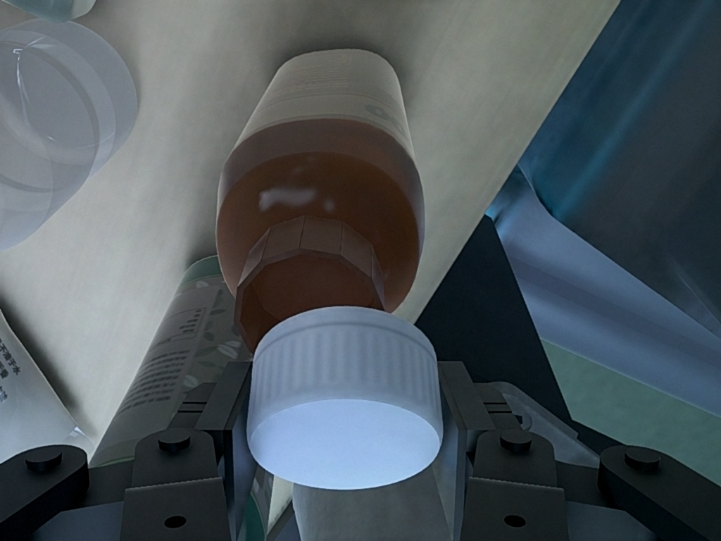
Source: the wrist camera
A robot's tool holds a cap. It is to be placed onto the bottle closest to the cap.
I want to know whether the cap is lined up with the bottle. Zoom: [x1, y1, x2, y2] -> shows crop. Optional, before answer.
[180, 90, 560, 470]
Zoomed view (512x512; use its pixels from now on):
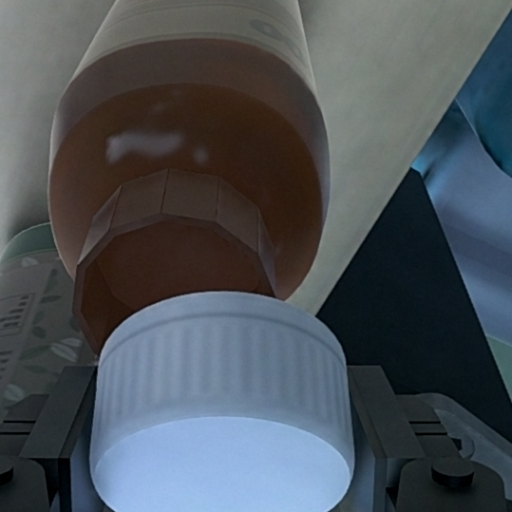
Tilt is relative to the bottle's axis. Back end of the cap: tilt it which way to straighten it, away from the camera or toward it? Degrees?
Toward the camera, 20°
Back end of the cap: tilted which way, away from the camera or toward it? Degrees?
Away from the camera, 20°
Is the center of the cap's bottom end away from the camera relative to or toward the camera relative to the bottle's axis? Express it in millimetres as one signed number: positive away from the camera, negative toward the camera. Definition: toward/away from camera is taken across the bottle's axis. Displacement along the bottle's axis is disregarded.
6
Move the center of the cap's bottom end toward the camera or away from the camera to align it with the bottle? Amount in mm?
Toward, 6 mm
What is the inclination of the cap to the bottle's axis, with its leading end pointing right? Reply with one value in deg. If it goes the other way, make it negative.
-3
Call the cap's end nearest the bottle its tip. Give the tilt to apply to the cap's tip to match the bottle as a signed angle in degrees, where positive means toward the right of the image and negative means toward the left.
+3°
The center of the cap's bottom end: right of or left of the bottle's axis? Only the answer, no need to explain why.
Right
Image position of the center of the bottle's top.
[173, 304]
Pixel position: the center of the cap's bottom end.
[222, 363]
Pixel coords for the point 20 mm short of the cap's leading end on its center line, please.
[222, 478]
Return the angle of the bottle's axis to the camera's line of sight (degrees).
32°
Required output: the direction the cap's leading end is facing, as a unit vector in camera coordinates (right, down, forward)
[-0.01, -0.75, 0.67]
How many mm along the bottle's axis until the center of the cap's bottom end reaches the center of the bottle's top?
7 mm
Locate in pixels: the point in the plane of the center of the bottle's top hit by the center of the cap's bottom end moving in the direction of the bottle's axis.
[223, 339]
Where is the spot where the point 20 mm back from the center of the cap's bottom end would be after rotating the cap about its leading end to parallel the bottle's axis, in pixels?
[219, 446]
